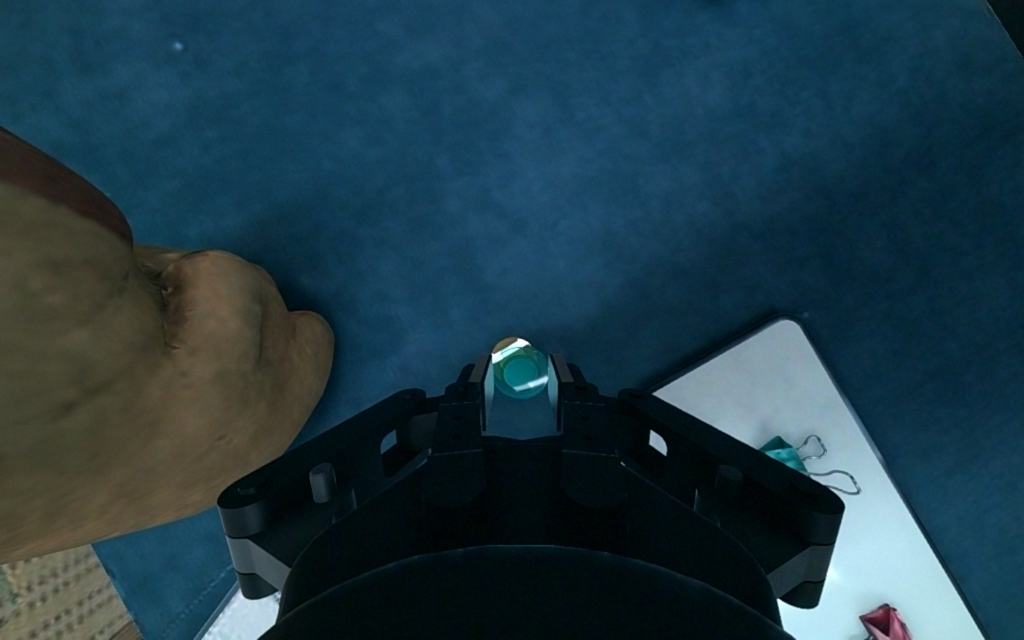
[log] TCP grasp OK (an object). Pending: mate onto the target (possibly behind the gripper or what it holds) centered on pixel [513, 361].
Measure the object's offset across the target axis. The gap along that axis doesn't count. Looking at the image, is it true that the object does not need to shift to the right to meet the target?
Yes
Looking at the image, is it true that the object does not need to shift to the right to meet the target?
Yes
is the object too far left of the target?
no
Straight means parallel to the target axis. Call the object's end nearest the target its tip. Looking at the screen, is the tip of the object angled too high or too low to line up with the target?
Too high
